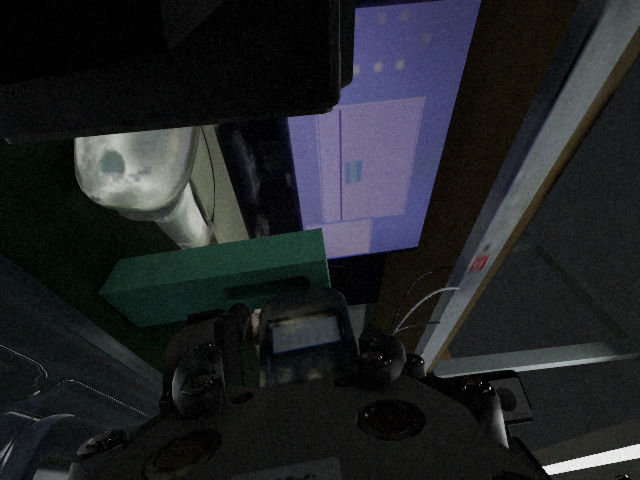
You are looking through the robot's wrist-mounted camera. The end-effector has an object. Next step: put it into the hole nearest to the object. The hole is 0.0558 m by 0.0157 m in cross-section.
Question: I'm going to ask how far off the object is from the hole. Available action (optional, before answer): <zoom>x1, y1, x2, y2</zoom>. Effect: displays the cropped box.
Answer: <zoom>160, 170, 460, 470</zoom>
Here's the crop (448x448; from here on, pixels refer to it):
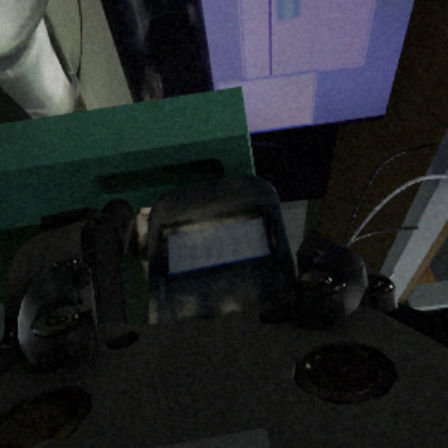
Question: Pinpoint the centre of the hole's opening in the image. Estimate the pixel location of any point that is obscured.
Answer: (158, 178)
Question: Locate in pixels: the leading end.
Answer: (210, 184)
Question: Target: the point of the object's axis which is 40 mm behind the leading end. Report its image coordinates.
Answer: (222, 283)
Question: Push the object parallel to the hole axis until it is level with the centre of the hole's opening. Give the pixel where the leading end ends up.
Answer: (210, 178)
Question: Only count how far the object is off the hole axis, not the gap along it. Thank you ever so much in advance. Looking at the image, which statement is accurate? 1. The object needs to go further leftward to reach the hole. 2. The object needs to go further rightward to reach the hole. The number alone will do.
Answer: 1
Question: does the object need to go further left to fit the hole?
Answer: yes
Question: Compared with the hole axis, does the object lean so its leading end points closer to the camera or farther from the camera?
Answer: closer
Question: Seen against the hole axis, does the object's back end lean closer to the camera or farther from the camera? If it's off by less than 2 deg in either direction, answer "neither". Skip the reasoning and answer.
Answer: farther
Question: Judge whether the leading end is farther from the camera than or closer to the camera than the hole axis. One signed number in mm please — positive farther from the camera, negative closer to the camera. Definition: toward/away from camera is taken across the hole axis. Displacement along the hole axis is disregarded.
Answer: 0.3
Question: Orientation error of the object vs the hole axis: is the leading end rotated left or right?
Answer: left
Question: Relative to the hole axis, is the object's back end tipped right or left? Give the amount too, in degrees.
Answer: right, 4 deg
